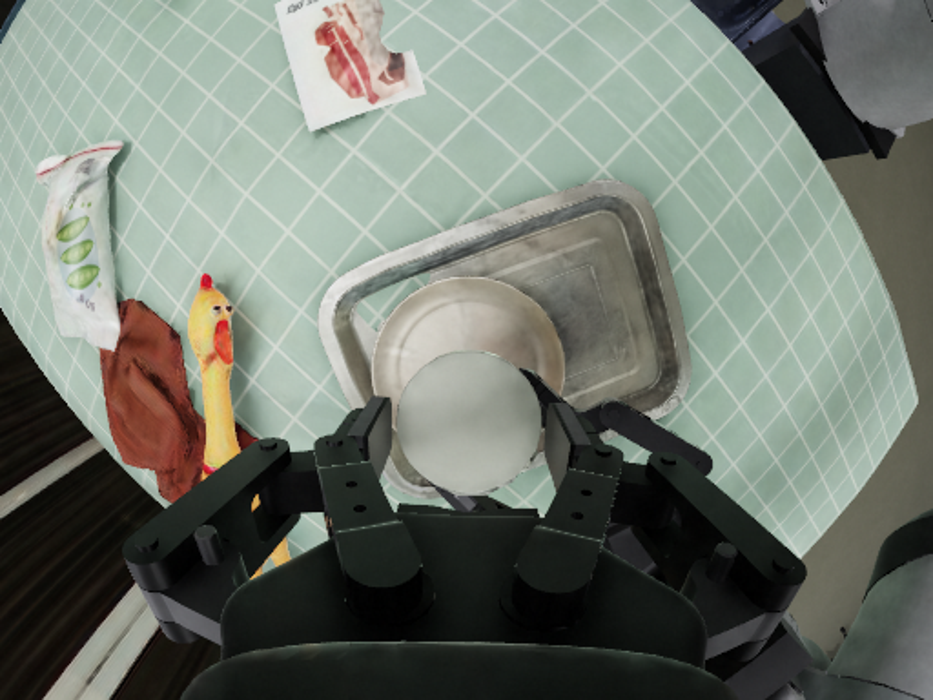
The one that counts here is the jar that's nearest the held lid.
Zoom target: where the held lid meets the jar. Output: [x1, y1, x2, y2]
[310, 260, 590, 540]
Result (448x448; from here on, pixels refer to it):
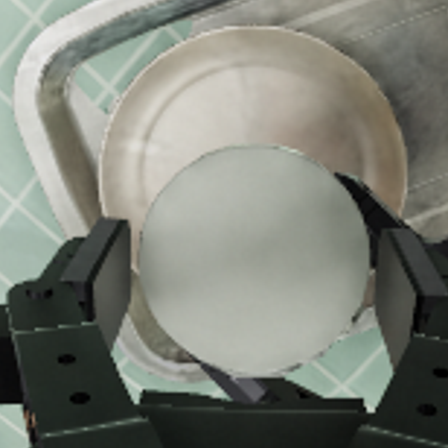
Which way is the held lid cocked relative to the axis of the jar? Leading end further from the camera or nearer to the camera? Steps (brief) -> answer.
Leading end at (261, 257)
10 mm back along its center line: (261, 266)
If it were straight, that would be at (262, 274)
The difference has a component of 7.4 px nearer to the camera
At about 4.01 px/mm, that's 7.4 / 4.01 = 1.8 mm
Its back end leans asin(1.8 / 10) = 10° that way, so its leading end points further from the camera
Answer: further
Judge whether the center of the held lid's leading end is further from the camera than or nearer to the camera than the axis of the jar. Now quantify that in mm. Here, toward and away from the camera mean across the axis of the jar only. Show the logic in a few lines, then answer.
Leading end at (261, 257), jar at (258, 300)
Gap along the axis ≈ 7.4 mm
Pushed straight on, it lands at (260, 245)
Its miss has a component of 54.7 px nearer to the camera
Scale that way ≈ 3.55 px/mm
Offset = 54.7 / 3.55 = 15.4 mm
Answer: 15.4 mm nearer
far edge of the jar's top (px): (261, 374)
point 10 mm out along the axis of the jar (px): (258, 318)
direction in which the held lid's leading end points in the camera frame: [0.01, -0.05, 1.00]
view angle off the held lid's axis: 13 degrees
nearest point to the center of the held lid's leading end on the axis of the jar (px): (258, 313)
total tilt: 11 degrees
